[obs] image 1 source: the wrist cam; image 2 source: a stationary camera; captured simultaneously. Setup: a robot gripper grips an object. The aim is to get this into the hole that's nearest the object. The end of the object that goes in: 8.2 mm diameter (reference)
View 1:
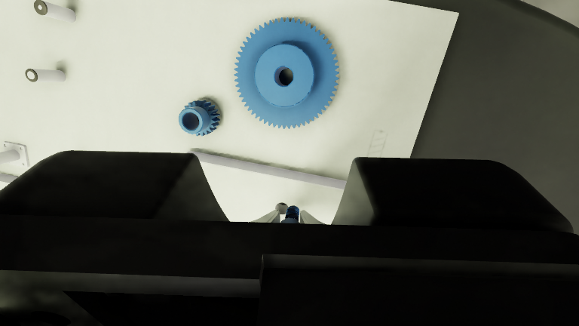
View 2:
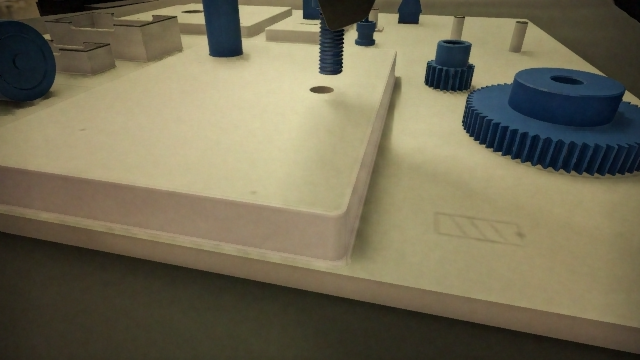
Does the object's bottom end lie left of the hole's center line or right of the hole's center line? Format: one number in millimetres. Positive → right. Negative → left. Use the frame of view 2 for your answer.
+3
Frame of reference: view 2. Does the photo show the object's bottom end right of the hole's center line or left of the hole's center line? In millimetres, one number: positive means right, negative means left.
+3
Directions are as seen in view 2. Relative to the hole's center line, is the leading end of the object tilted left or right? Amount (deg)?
Left, 1 degree
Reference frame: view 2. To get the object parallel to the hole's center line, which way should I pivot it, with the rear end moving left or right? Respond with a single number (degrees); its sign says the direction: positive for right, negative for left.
-1
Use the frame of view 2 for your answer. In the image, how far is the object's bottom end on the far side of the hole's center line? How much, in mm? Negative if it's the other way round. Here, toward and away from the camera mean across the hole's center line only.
-8
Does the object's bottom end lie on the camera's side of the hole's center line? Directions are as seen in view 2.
Yes
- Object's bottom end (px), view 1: (293, 210)
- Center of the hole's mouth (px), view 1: (281, 208)
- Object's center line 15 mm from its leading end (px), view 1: (291, 222)
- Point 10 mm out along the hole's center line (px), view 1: (280, 216)
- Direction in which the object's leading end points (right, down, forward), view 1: [0.10, -0.29, 0.95]
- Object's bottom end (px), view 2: (330, 72)
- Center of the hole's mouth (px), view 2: (321, 89)
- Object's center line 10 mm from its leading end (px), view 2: (331, 41)
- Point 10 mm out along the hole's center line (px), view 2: (322, 62)
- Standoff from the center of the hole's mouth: 9 mm
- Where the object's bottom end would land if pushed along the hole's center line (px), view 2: (330, 97)
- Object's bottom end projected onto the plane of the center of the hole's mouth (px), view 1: (294, 204)
